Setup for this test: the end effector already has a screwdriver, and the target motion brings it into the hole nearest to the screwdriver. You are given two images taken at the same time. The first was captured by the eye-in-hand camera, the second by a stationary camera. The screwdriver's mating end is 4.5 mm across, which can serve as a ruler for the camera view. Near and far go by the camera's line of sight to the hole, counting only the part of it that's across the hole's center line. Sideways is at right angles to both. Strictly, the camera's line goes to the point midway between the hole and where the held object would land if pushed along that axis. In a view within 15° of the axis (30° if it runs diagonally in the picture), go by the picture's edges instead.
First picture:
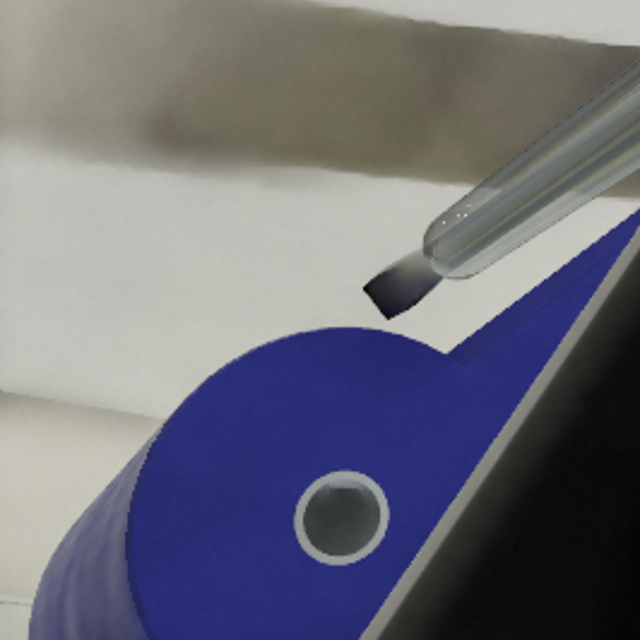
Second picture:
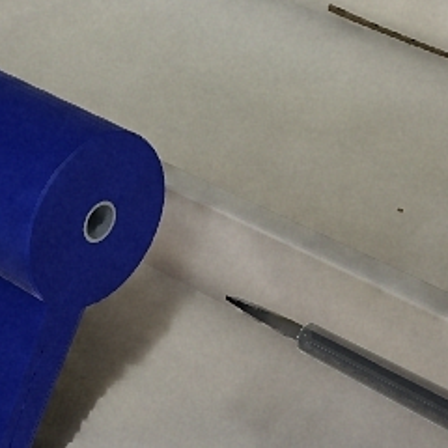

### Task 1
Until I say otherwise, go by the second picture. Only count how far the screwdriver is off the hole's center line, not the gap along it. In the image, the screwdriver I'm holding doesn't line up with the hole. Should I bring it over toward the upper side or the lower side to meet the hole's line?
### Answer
upper
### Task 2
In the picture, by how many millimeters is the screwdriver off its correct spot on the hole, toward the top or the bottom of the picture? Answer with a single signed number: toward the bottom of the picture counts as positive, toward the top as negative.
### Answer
+0.8 mm
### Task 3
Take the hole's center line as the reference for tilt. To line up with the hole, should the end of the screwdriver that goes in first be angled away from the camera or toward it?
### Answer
toward
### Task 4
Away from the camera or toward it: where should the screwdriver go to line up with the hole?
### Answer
Toward it
